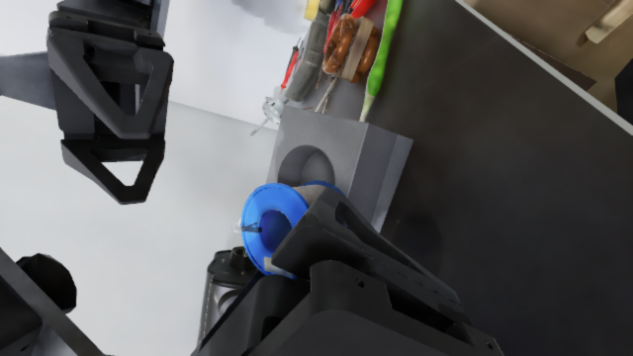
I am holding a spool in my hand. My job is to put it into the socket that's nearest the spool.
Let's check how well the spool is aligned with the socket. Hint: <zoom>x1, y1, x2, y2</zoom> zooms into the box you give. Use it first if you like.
<zoom>170, 76, 450, 356</zoom>
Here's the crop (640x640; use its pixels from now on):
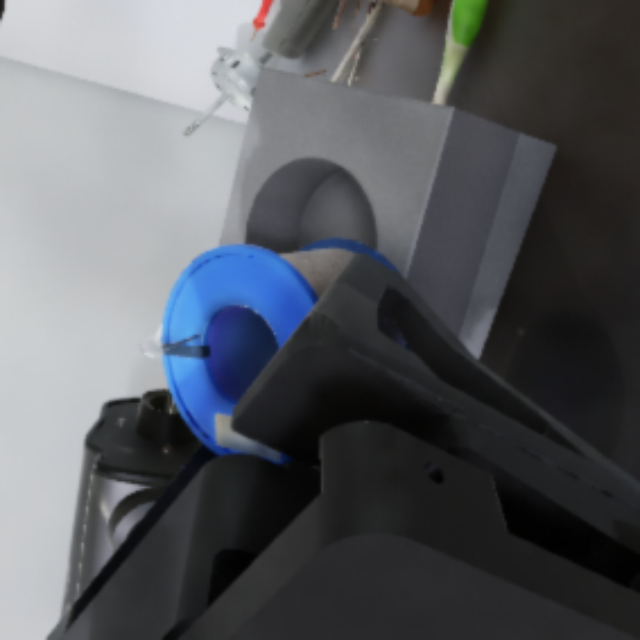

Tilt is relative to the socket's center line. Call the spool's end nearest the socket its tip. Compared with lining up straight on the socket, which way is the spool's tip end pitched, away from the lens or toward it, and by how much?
Away from the lens, 3.3°

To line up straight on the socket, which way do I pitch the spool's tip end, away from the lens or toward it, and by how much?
Toward the lens, 3.3°

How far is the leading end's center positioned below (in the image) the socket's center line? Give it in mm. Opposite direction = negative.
+23.5

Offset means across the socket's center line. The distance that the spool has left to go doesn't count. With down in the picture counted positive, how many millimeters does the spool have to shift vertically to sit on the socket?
-23.5 mm

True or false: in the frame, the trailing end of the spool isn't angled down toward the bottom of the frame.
False

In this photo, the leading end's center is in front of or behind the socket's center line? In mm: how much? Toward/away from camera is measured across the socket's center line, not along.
In front, 13.1 mm

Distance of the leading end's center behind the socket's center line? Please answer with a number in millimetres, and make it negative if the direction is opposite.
-13.1

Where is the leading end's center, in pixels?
[341, 324]

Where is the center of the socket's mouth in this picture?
[306, 242]

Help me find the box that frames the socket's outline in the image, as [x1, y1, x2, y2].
[245, 157, 377, 327]

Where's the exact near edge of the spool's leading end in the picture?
[419, 323]

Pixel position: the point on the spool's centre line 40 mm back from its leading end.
[243, 355]

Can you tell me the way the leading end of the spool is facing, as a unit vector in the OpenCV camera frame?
[0.55, -0.05, 0.83]

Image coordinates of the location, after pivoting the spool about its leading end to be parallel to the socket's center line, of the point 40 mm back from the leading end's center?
[234, 340]

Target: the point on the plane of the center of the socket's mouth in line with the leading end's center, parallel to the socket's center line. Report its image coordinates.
[347, 323]

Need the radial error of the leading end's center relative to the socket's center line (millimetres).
26.9 mm
